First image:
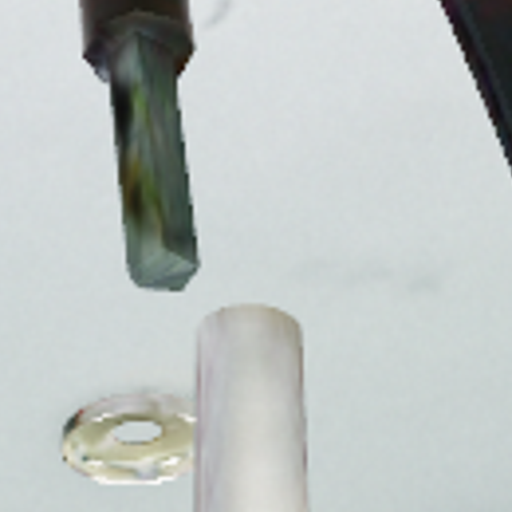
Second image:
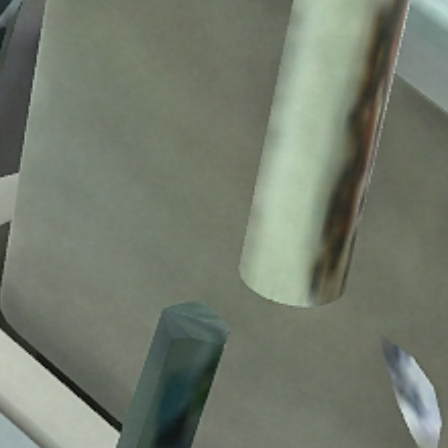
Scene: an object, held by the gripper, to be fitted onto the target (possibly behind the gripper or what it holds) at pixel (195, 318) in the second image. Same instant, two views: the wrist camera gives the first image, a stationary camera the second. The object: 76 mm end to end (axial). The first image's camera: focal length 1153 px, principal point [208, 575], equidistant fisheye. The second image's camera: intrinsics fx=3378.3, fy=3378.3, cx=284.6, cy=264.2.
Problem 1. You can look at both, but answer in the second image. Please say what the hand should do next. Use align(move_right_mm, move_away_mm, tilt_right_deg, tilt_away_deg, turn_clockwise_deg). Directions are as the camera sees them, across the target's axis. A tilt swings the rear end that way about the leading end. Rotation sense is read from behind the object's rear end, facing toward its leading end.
align(-9.2, 2.2, 5, -1, 0)
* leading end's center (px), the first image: [248, 333]
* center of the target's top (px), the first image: [164, 276]
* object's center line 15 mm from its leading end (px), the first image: [250, 448]
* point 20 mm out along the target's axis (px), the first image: [174, 417]
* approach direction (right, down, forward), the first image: [-0.08, -0.93, 0.37]
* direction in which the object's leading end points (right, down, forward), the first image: [0.00, -0.93, 0.35]
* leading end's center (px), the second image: [292, 276]
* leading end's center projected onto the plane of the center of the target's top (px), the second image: [269, 351]
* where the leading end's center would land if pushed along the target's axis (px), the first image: [239, 260]
